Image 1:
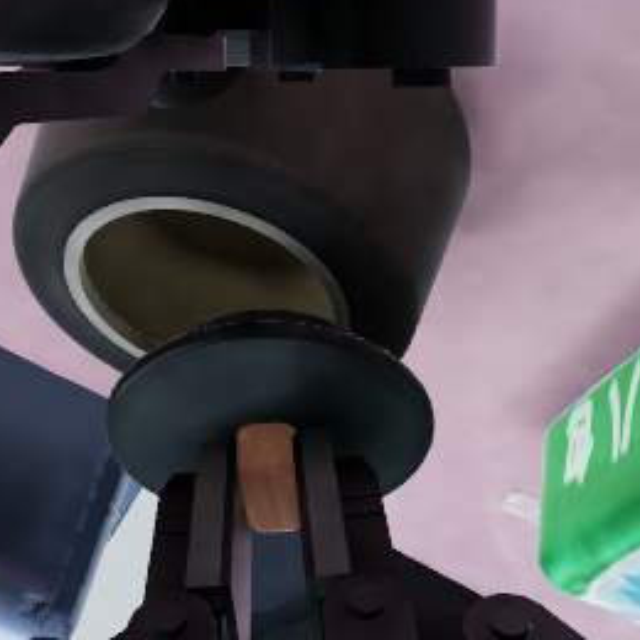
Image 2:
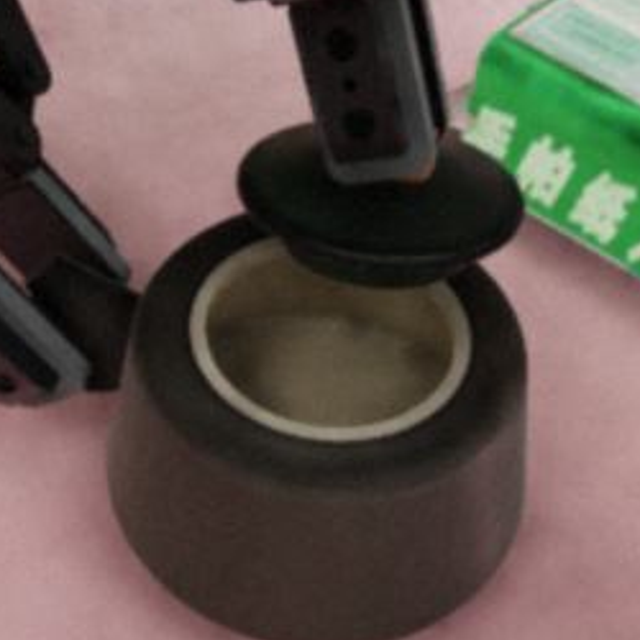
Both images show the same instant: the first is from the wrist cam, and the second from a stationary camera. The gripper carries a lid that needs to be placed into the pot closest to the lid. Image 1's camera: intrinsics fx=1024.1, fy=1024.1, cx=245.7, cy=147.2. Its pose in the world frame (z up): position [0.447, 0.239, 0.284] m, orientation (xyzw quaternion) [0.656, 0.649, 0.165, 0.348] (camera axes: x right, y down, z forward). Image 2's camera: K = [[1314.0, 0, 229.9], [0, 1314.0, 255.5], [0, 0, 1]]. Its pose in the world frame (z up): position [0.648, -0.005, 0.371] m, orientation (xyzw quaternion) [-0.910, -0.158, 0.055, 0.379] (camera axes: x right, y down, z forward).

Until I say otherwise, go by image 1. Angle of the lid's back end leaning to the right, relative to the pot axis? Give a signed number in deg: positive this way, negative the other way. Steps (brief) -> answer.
Leading end at [269, 379]
20 mm back along its center line: [268, 471]
If it were straight, that would be at [244, 471]
The difference has a component of 22.6 px to the right
At about 5.6 px/mm, that's 22.6 / 5.6 = 4.0 mm
Its back end leans asin(4.0 / 20) = 12° that way, so its leading end points to the left
Answer: 12
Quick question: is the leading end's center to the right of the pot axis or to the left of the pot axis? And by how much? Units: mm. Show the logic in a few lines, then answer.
Leading end at [269, 379], pot at [204, 301]
Gap along the axis ≈ 13.8 mm
Pushed straight in, it lands at [284, 322]
Its miss has a component of 82.9 px to the right
Scale that way ≈ 4.92 px/mm
Offset = 82.9 / 4.92 = 16.8 mm
Answer: 16.8 mm right
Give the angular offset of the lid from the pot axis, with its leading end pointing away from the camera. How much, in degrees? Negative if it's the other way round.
5
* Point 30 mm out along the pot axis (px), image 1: [161, 428]
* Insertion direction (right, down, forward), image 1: [0.23, -0.67, 0.70]
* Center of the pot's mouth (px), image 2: [330, 327]
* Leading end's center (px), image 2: [373, 235]
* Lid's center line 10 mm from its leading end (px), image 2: [378, 195]
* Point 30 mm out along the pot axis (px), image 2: [341, 226]
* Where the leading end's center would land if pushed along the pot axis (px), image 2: [367, 280]
